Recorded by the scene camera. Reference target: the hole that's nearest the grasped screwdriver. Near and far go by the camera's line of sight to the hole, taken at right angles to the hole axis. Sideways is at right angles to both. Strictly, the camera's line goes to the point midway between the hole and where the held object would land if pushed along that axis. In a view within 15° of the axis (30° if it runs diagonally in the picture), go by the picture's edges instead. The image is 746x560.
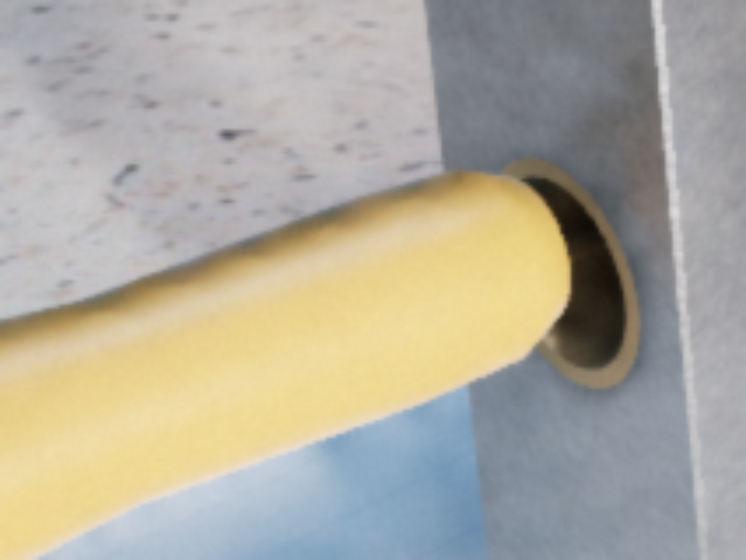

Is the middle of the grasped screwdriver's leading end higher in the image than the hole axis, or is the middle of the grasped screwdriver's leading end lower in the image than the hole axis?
Higher
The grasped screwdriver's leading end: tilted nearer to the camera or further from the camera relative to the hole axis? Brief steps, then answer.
If it were straight, the grasped screwdriver would be seen about 59° from end-on
It's seen about 56° from end-on
Its rear end leans 59 - 56 = 3° nearer to the camera, so its leading end points further from the camera
So: Further
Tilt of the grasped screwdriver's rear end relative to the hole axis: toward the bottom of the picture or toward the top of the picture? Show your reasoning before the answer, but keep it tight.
Leading end at [531, 246]
30 mm back along its center line: [175, 376]
If it were straight, that would be at [172, 394]
The difference has a component of 15.1 px toward the top of the picture
At about 15.72 px/mm, that's 15.1 / 15.72 = 1.0 mm
Its rear end leans asin(1.0 / 30) = 2° that way, so its leading end points toward the bottom of the picture
So: Up
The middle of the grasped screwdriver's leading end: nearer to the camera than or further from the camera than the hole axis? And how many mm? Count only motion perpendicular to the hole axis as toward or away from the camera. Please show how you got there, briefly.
Leading end at [531, 246], hole at [560, 272]
Gap along the axis ≈ 5.3 mm
Pushed straight in, it lands at [586, 223]
Its miss has a component of 43.4 px nearer to the camera
Scale that way ≈ 6.94 px/mm
Offset = 43.4 / 6.94 = 6.3 mm
So: Nearer, 6.3 mm
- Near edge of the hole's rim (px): [611, 252]
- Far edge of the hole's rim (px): [513, 291]
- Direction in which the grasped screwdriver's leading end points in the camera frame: [0.83, -0.15, 0.54]
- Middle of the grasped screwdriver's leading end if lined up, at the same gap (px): [506, 295]
